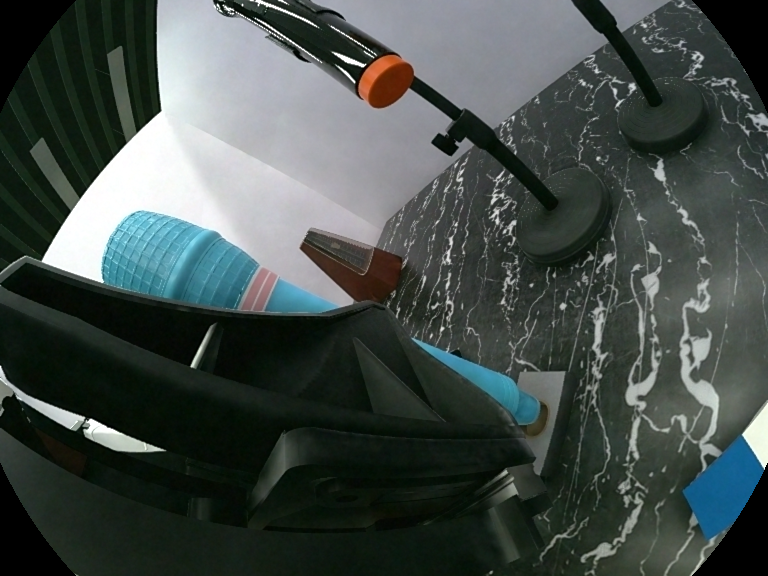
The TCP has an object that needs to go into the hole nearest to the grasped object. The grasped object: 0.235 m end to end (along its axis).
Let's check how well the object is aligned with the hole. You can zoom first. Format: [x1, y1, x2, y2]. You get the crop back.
[470, 360, 570, 460]
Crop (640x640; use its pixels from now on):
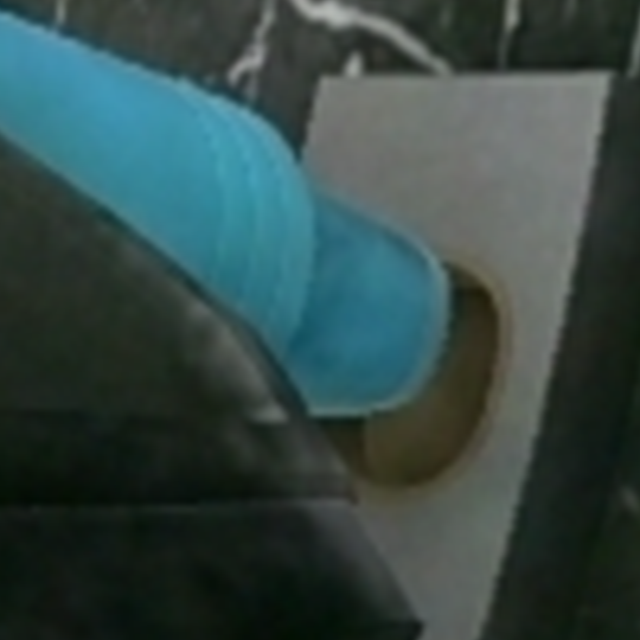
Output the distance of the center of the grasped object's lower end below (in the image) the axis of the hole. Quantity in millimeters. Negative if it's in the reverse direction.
-4.3
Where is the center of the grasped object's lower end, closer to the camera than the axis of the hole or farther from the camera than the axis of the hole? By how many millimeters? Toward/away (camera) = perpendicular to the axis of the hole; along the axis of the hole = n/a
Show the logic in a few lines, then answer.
Leading end at [394, 329], hole at [392, 371]
Gap along the axis ≈ 11.7 mm
Pushed straight in, it lands at [449, 349]
Its miss has a component of 44.2 px closer to the camera
Scale that way ≈ 7.33 px/mm
Offset = 44.2 / 7.33 = 6.0 mm
So: Closer, 6.0 mm
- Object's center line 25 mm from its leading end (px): [250, 291]
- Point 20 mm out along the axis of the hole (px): [292, 337]
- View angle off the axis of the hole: 34 deg
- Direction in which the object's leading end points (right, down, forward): [0.85, 0.41, 0.32]
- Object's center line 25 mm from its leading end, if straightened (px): [258, 277]
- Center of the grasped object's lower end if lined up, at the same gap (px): [335, 352]
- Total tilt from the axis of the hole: 3 deg
